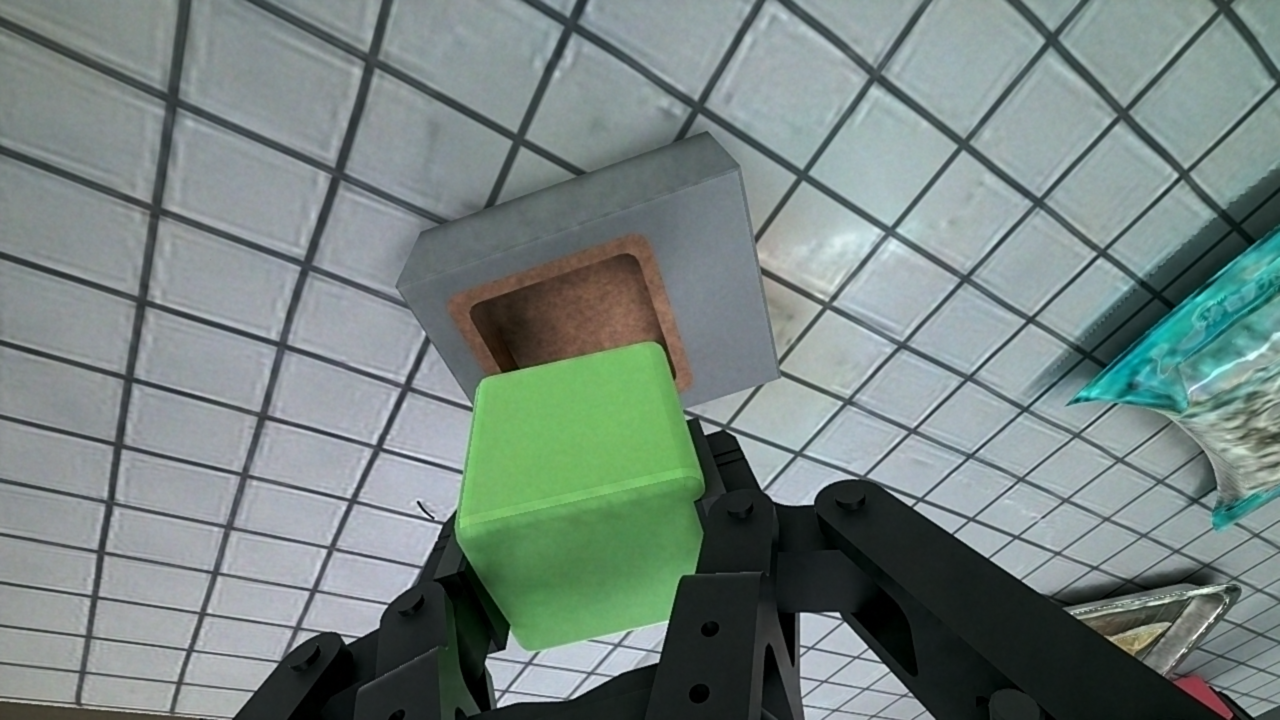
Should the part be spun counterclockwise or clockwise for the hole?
Counterclockwise
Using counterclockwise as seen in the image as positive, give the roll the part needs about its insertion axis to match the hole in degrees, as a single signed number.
7
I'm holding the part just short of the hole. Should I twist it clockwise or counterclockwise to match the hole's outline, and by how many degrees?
Counterclockwise, 7 degrees.
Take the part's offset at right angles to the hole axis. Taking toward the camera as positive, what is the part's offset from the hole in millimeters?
-2 mm
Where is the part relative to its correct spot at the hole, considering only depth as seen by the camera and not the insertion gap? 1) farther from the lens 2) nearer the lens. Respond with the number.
1
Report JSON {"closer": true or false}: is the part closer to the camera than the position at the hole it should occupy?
{"closer": false}
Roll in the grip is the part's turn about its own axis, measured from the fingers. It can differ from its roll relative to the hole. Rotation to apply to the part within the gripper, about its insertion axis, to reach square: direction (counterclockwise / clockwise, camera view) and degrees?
counterclockwise, 6°
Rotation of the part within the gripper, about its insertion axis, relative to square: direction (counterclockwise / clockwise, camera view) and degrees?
clockwise, 6°
